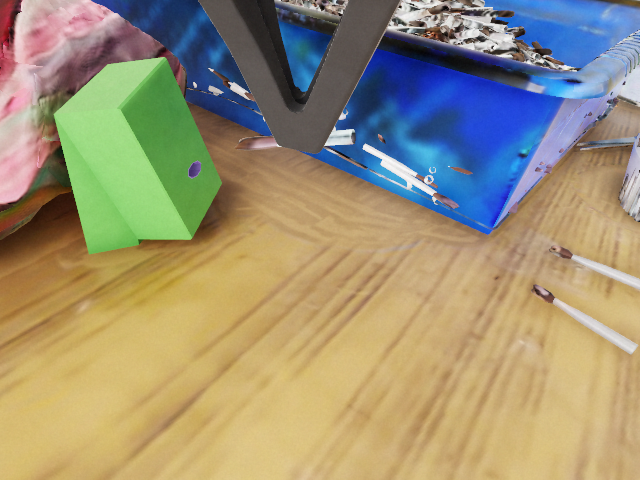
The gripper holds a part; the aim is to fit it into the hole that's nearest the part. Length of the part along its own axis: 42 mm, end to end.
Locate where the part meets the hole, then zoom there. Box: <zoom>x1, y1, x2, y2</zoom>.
<zoom>180, 80, 330, 230</zoom>
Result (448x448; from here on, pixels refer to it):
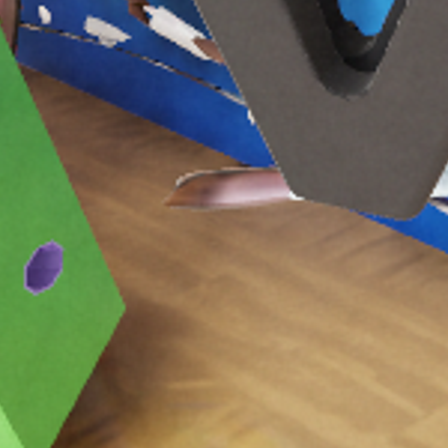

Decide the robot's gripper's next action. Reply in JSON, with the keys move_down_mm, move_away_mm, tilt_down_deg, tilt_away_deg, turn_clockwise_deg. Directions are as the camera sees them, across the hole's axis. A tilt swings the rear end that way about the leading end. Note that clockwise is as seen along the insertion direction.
{"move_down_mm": 7.9, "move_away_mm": -0.3, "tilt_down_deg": 0, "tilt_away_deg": 5, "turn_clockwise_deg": 0}
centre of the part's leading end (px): (168, 191)
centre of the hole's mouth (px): (44, 267)
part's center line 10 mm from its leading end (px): (245, 186)
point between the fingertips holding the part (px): (353, 192)
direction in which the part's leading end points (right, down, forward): [-0.93, -0.02, 0.37]
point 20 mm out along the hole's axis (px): (198, 260)
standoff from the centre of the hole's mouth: 16.8 mm
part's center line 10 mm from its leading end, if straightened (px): (249, 186)
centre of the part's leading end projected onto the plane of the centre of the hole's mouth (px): (39, 199)
